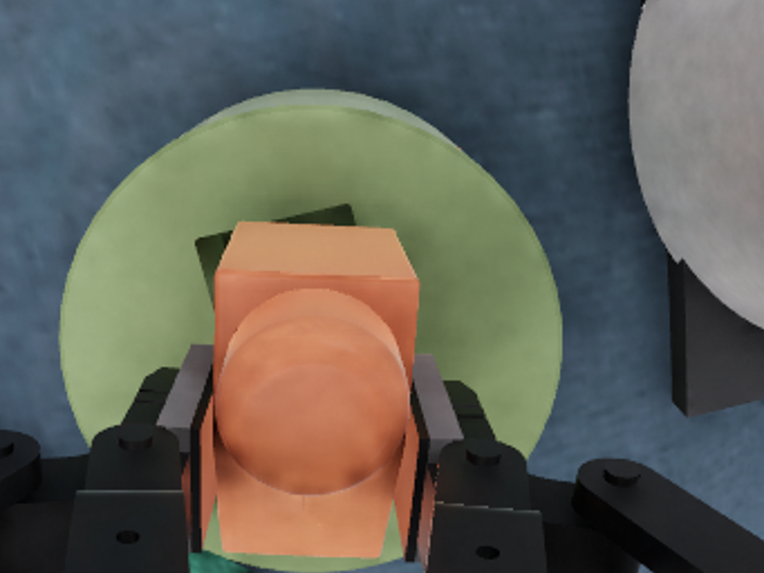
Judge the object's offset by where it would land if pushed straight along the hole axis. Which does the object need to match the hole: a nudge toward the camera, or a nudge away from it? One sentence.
It needs a nudge away from the camera.
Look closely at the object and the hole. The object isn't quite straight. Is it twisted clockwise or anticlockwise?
clockwise
